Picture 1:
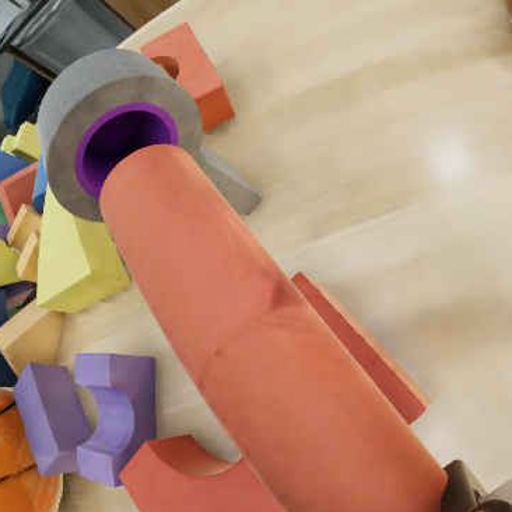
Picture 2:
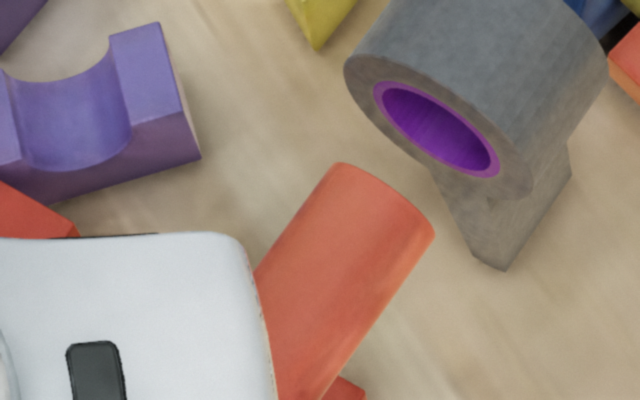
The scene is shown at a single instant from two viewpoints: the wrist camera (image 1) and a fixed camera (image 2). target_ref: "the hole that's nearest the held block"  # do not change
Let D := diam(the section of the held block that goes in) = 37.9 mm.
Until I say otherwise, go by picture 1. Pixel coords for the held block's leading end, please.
[148, 189]
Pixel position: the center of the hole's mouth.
[128, 154]
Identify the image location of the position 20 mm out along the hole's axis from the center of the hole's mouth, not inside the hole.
[142, 178]
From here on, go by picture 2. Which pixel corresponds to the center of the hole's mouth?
[435, 130]
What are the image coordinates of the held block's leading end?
[384, 200]
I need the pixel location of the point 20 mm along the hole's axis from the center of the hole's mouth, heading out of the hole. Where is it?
[399, 181]
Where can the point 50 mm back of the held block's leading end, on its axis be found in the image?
[285, 335]
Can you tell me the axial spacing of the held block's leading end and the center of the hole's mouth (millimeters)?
27.6 mm
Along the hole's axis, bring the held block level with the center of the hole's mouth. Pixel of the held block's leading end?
[435, 129]
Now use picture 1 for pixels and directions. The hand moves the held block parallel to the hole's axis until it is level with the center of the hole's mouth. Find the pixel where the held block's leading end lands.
[127, 154]
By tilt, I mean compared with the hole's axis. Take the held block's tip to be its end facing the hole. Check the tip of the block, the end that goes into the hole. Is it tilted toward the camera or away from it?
Toward the camera
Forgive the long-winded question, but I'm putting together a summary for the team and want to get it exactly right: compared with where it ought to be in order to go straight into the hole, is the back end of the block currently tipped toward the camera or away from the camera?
Away
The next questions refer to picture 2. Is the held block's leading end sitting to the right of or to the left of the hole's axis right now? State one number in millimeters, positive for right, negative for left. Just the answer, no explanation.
-0.3
